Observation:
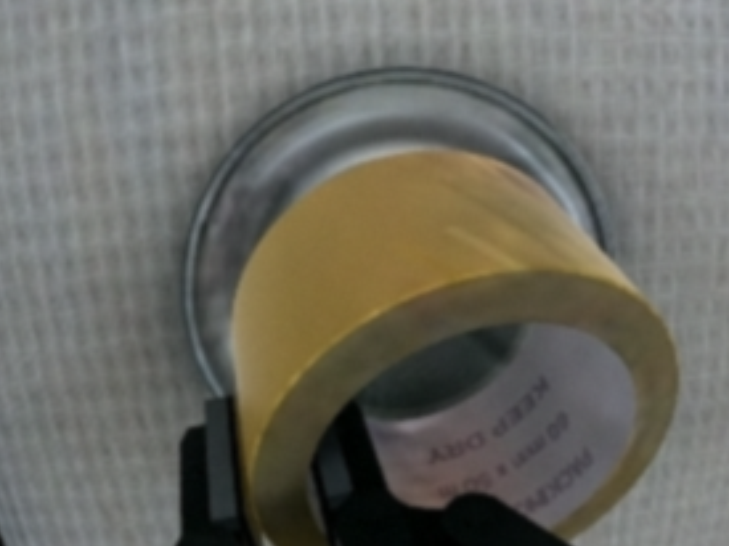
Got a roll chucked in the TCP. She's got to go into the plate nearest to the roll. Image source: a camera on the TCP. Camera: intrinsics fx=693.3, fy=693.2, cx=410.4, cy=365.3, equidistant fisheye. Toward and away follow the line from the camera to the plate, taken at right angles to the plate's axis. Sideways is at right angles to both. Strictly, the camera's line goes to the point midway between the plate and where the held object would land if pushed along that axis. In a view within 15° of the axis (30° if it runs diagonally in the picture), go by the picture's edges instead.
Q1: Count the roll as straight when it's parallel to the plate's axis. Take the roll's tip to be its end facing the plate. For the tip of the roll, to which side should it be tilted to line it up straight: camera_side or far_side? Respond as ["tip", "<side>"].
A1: ["tip", "far_side"]
